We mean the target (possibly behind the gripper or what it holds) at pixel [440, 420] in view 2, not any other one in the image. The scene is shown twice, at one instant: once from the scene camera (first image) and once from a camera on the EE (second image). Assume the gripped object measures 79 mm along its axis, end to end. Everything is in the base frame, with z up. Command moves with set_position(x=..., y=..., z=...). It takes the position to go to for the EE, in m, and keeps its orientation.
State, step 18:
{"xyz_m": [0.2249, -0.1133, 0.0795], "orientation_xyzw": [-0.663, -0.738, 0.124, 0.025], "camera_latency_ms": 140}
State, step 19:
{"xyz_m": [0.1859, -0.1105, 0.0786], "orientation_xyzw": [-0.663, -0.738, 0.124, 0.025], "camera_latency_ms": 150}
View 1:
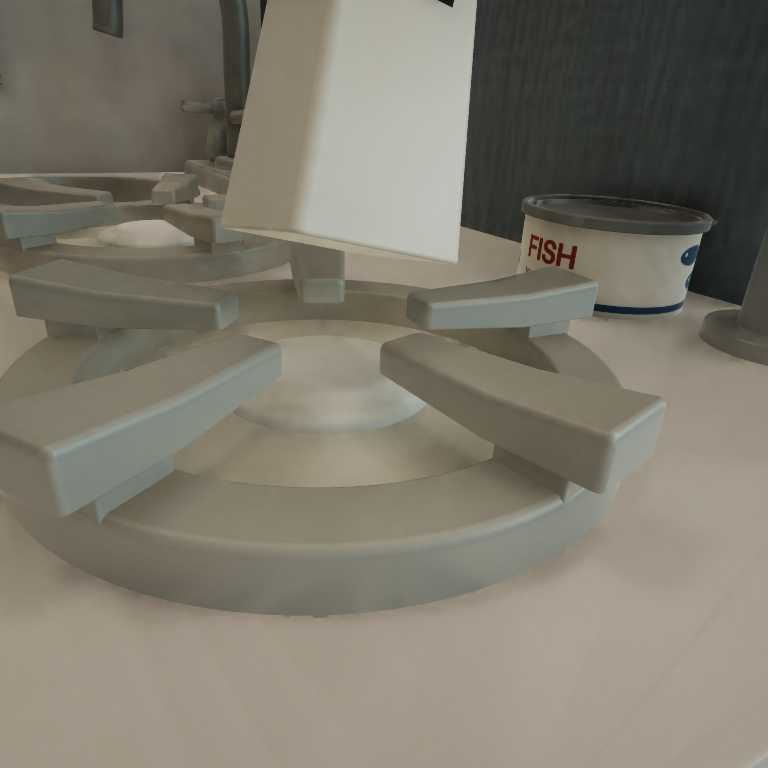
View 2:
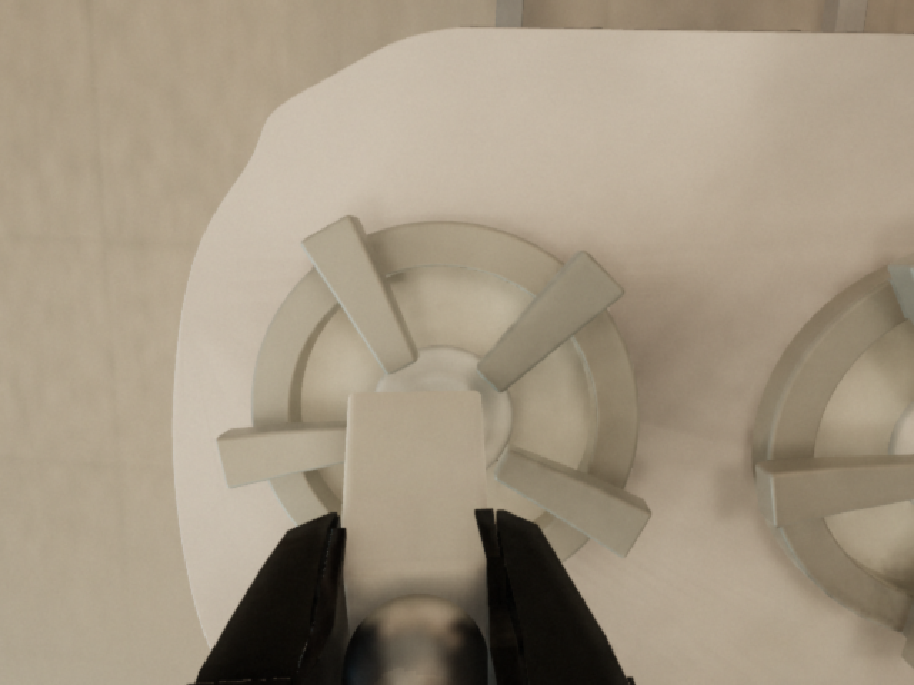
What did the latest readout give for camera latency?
150 ms

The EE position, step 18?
[0.2249, -0.1133, 0.0795]

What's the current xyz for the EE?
[0.1859, -0.1105, 0.0786]

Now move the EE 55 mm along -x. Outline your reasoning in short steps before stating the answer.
Now at [0.1859, -0.1105, 0.0786]
Move by [-0.0550, 0.0000, 0.0000]
x: 0.1859 - 0.0550 = 0.1309
y: -0.1105 + 0.0000 = -0.1105
z: 0.0786 + 0.0000 = 0.0786
So: set_position(x=0.1309, y=-0.1105, z=0.0786)
